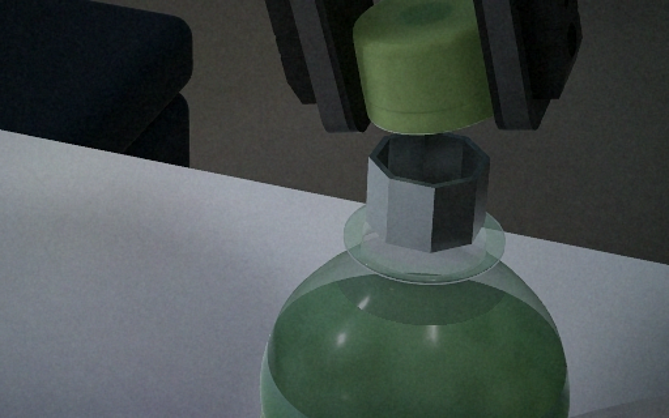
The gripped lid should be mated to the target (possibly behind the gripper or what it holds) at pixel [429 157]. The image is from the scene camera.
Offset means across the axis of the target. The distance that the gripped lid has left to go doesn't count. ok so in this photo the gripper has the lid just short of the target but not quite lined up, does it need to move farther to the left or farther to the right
farther to the left
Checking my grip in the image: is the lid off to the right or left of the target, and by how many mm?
Right, 1.5 mm
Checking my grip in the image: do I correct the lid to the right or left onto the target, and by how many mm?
Left, 1.5 mm
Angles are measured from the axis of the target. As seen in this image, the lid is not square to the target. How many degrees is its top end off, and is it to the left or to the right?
13 degrees, to the left
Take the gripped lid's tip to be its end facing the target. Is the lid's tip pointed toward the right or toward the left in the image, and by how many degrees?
Toward the right, 13°
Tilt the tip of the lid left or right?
Left
